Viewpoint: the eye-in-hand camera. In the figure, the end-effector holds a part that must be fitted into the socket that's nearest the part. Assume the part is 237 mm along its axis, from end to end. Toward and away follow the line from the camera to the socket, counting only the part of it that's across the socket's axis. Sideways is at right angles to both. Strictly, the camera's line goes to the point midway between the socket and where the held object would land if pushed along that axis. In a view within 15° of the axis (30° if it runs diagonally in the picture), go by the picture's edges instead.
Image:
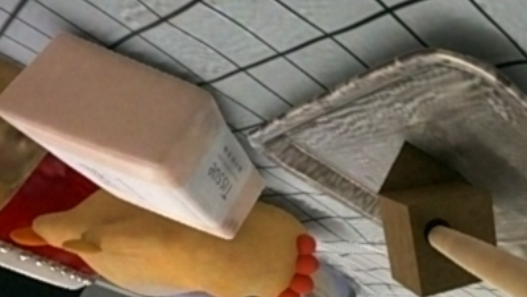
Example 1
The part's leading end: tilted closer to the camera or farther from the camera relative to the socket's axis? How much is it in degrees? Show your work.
If it were straight, the part would be seen about 26° from end-on
It's seen about 17° from end-on
Its tail end leans 26 - 17 = 9° closer to the camera, so its leading end points farther from the camera
So: Farther, 9°
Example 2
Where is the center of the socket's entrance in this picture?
[437, 232]
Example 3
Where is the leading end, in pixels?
[439, 236]
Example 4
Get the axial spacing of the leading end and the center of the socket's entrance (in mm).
4.0 mm
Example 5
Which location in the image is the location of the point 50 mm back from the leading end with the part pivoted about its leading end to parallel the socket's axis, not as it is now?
[486, 257]
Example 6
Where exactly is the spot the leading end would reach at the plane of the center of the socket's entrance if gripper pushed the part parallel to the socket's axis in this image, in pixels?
[436, 235]
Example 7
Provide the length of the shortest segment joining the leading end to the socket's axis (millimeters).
1.7 mm
